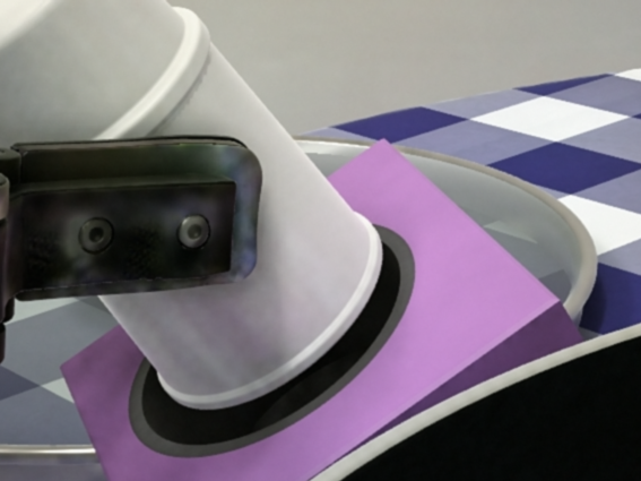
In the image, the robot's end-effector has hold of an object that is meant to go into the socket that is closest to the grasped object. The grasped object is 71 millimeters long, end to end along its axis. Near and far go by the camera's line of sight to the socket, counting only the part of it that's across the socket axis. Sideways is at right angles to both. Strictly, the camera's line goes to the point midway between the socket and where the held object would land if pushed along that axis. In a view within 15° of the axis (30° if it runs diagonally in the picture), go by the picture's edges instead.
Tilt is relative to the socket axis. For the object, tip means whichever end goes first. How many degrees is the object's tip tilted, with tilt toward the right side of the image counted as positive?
3°

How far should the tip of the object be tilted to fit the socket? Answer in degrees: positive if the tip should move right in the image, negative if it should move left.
-3°

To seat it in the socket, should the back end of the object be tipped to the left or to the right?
right

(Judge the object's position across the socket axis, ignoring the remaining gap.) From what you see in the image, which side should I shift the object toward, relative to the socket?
The left

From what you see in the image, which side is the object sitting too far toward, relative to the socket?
The right

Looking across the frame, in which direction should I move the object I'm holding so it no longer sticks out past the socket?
To the left.

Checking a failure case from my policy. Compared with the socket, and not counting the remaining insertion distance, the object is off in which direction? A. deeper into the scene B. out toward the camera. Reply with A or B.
A

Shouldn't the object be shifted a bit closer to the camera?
Yes
